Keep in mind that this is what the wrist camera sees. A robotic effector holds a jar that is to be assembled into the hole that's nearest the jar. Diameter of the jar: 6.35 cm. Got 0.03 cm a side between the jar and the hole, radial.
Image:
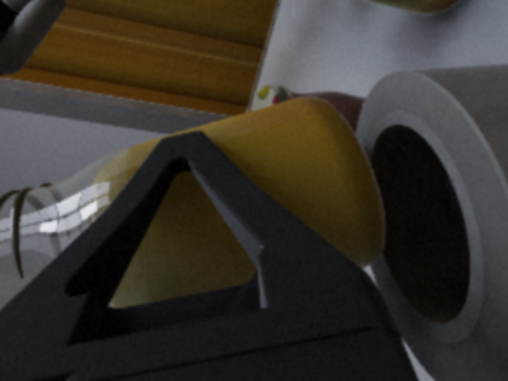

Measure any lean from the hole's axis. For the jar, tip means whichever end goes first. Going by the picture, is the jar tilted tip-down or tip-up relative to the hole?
tip-up
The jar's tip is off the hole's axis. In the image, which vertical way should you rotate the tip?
Down
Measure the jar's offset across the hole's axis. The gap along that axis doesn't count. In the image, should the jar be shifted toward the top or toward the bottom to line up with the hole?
Toward the bottom
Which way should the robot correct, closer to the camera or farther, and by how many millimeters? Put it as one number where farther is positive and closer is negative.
-3.8 mm
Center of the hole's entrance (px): [407, 215]
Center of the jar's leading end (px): [345, 172]
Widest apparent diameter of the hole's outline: 204 px
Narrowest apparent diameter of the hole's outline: 88 px
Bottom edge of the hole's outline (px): [428, 319]
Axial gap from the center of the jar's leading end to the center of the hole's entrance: 18.0 mm
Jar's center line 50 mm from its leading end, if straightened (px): [212, 180]
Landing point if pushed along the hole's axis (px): [393, 169]
